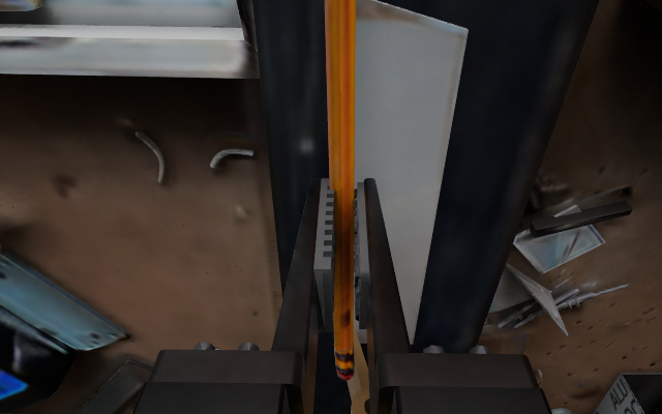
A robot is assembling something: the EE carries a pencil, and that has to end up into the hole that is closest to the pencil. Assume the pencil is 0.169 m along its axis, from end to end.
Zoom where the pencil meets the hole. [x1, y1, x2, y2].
[290, 294, 410, 414]
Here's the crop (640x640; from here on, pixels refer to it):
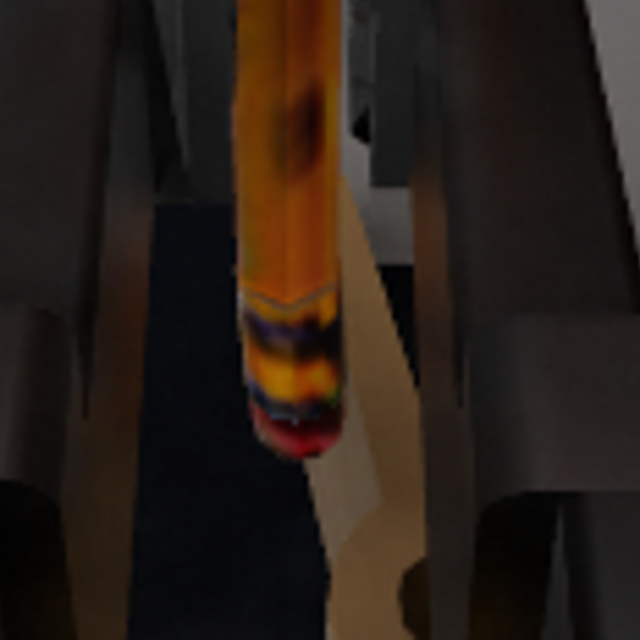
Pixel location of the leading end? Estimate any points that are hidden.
(298, 429)
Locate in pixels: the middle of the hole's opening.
(452, 600)
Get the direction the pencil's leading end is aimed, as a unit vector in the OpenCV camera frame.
[0.04, 0.80, 0.60]
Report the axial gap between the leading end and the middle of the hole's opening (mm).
12.2 mm
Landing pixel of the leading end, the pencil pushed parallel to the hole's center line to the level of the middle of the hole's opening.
(297, 507)
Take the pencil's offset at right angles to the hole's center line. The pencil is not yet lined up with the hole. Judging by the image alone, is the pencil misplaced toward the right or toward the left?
Toward the left
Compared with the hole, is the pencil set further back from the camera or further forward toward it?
Further back
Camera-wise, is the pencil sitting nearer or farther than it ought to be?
farther
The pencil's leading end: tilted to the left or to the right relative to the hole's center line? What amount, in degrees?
right, 1.4 degrees
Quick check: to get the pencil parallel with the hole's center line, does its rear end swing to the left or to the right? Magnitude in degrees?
right, 1.4 degrees
